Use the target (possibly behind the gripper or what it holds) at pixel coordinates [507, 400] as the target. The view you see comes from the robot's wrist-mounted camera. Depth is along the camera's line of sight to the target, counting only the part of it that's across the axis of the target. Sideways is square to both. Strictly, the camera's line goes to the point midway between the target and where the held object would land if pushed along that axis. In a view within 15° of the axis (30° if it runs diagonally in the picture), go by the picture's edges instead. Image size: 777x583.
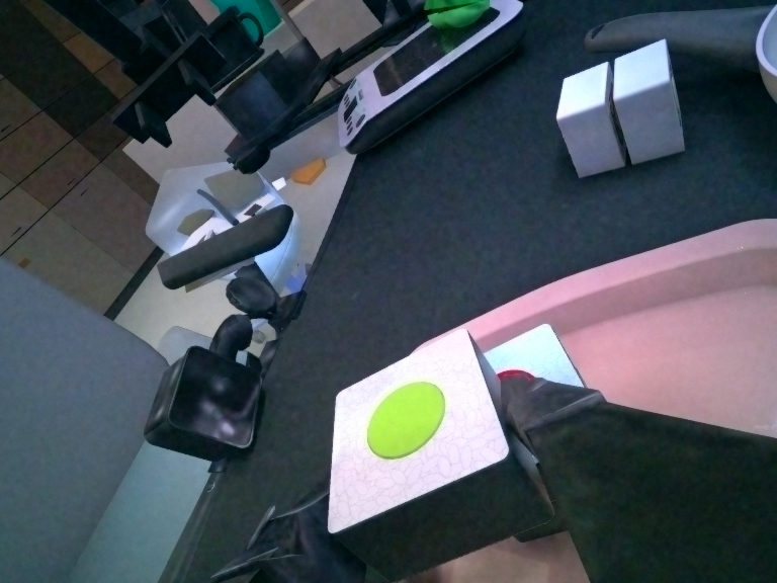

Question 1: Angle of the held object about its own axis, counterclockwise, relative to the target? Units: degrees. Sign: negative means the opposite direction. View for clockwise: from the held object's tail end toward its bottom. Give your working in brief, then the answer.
Across its bottom, its midline runs from x=383, y=503 to x=526, y=440
Matched to the target, that would run from x=383, y=500 to x=527, y=443
So it's rolled about 2° counterclockwise
So: +2
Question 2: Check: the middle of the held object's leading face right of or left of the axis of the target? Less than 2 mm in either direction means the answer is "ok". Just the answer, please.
Left
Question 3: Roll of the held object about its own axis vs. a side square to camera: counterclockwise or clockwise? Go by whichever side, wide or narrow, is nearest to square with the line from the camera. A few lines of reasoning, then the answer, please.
Across its bottom, its midline runs from x=383, y=503 to x=526, y=440
Square to the camera, that would run from x=391, y=532 to x=510, y=417
So it's rolled about 24° clockwise
So: Clockwise
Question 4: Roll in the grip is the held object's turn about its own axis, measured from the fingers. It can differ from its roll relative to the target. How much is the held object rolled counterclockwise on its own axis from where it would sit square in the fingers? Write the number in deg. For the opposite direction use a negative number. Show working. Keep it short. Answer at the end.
Across its bottom, its midline runs from x=383, y=503 to x=526, y=440
Square in the fingers, that would run from x=383, y=503 to x=527, y=441
So it's rolled about 1° counterclockwise
So: +1
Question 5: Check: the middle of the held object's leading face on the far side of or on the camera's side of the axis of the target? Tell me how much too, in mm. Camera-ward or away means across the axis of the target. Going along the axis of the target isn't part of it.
Camera's side, 10.2 mm
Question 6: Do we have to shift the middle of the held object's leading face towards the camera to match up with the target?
No
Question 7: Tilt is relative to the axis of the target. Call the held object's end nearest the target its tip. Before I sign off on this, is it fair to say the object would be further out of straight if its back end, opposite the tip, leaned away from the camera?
Yes
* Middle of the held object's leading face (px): x=452, y=473
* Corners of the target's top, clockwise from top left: x=433, y=376, x=548, y=319, x=612, y=433, x=460, y=494
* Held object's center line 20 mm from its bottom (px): x=407, y=421
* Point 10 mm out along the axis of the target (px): x=492, y=380
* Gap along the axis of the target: 9.3 mm
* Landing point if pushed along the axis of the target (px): x=470, y=489
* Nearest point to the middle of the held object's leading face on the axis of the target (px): x=493, y=381
